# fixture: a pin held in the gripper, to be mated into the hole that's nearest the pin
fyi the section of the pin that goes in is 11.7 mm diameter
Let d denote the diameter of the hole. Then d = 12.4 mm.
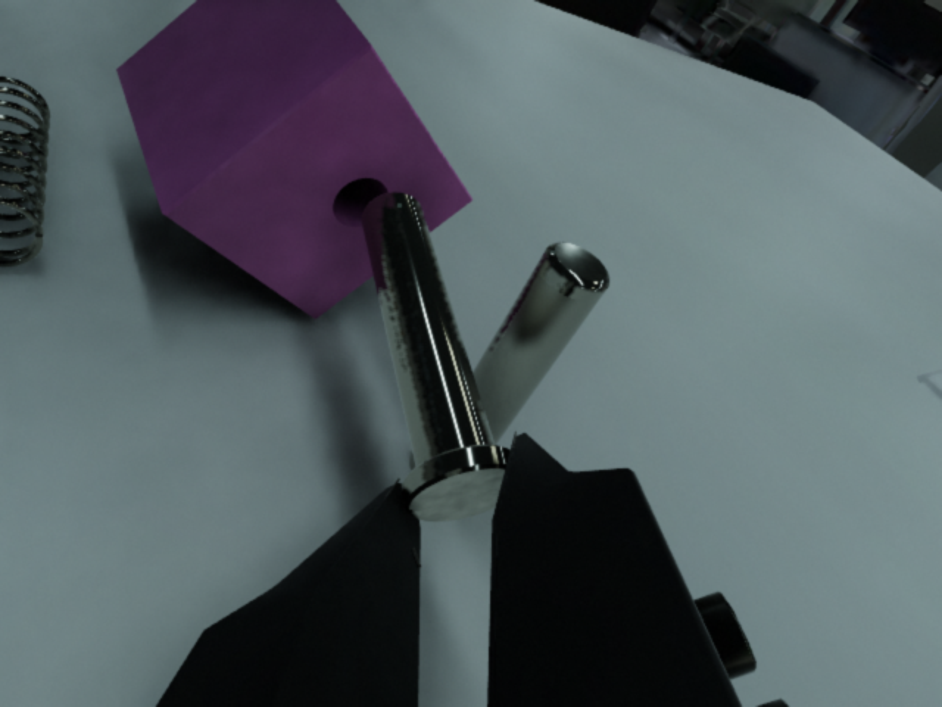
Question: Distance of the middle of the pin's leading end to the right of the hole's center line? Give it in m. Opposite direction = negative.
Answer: 0.0041
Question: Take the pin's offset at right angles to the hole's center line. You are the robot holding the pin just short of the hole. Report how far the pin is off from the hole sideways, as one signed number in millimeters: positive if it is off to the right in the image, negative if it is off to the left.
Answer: +4.1 mm
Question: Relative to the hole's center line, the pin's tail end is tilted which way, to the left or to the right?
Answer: Left
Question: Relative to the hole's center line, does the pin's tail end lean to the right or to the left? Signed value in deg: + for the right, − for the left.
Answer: -12
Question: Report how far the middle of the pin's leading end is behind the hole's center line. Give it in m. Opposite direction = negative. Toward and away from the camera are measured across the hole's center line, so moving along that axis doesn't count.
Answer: -0.0066
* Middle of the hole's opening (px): (361, 203)
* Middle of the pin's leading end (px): (391, 213)
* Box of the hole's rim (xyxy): [333, 178, 388, 227]
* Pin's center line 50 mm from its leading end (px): (452, 443)
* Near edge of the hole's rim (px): (348, 183)
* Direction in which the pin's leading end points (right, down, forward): [-0.25, -0.79, 0.56]
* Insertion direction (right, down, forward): [-0.45, -0.73, 0.52]
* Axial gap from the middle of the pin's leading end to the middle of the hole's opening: 0.0140 m
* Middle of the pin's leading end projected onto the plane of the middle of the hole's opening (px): (364, 171)
